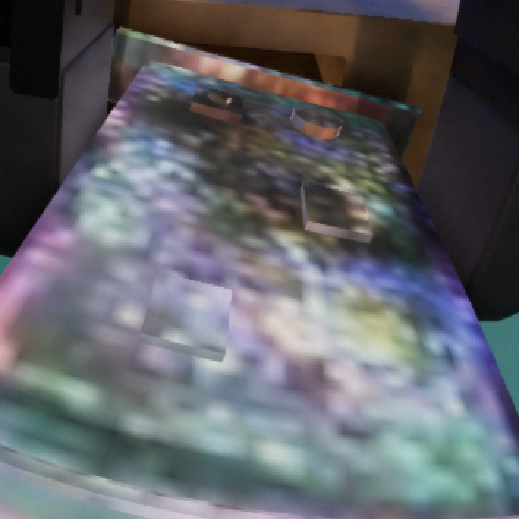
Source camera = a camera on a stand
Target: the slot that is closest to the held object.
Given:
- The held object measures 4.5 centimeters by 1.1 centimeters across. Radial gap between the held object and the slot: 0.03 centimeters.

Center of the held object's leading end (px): (262, 102)
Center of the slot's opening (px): (191, 79)
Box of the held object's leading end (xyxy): [104, 25, 419, 171]
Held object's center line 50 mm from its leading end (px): (259, 376)
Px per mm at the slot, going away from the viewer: 6.1

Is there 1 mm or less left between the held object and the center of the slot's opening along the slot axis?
No
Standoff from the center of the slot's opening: 5.1 mm
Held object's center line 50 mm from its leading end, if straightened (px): (264, 408)
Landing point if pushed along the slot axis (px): (261, 88)

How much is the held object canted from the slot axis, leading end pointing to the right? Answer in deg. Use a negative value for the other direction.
1

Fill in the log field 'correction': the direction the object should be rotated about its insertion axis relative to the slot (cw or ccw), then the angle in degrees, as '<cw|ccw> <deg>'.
ccw 10

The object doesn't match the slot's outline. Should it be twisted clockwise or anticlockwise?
anticlockwise

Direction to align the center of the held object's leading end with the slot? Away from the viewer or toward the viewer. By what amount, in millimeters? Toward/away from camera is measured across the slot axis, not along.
Toward, 0.2 mm

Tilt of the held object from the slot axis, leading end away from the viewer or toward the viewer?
Away

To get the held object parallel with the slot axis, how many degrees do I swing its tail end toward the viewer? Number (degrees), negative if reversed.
-4

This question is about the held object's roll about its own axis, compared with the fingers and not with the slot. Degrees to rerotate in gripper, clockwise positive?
-7°

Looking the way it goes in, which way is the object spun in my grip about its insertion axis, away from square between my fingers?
Clockwise
